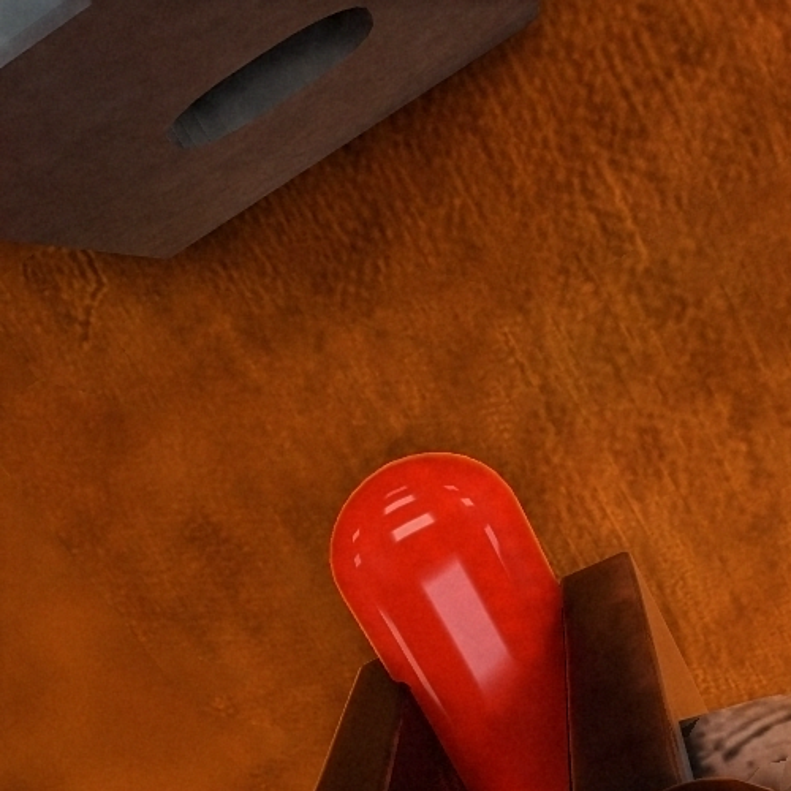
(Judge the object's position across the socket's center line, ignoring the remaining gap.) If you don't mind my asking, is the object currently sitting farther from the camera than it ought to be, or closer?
farther

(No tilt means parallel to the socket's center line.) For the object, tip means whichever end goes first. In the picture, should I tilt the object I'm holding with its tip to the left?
Yes

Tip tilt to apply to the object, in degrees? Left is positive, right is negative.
+4°

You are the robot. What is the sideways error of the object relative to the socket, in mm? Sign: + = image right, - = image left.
-8.8 mm

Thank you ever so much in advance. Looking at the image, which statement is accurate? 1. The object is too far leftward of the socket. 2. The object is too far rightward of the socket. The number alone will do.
1

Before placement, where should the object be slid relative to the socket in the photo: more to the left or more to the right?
It should be slid more to the right.
